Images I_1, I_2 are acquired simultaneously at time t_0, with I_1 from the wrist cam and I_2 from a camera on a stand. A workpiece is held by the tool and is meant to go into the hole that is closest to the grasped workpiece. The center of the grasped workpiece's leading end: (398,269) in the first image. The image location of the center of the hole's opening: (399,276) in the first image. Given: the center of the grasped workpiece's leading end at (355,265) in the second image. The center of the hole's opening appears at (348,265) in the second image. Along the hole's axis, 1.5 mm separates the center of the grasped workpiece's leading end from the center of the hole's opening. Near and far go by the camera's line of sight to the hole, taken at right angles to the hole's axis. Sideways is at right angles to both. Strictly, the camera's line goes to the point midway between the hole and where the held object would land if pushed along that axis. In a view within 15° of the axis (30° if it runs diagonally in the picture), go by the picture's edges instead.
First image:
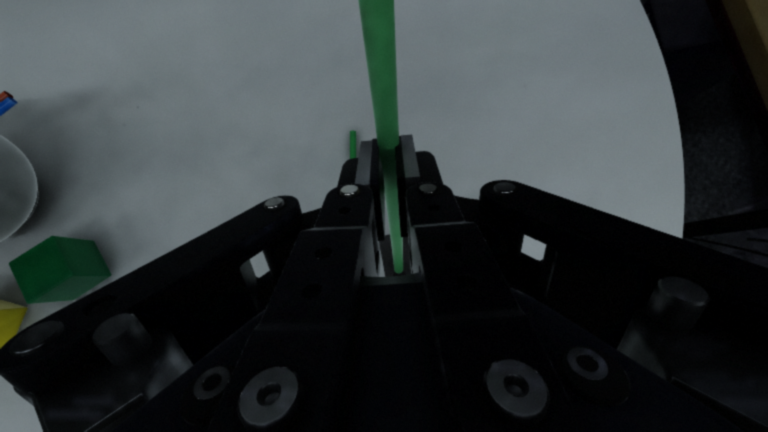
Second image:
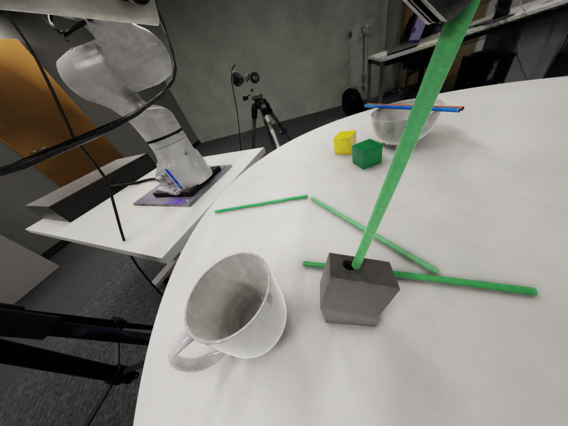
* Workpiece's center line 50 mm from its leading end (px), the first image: (397,251)
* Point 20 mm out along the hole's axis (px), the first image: (395,269)
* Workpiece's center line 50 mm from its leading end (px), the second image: (370,230)
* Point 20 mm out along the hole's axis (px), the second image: (354,250)
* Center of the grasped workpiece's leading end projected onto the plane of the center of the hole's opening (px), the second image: (355,266)
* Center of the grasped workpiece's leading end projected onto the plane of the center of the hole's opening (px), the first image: (398,269)
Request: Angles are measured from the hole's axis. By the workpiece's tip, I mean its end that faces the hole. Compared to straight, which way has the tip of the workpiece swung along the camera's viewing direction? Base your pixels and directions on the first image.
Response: Away from the camera
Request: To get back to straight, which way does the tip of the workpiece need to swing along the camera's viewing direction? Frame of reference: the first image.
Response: Toward the camera
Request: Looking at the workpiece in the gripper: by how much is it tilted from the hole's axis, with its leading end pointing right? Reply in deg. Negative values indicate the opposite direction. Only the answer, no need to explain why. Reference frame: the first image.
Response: -5
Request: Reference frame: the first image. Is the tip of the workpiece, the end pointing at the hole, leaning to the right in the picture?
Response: No
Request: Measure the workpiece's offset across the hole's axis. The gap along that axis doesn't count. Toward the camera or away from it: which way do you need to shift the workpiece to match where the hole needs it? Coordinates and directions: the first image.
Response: Toward
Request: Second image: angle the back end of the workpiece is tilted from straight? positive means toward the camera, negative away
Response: +8°
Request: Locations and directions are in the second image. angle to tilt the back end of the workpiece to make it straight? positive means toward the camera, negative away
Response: -8°
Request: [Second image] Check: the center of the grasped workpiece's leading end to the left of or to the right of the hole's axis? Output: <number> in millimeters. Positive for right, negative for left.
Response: 6
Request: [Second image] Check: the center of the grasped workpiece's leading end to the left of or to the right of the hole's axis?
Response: Right
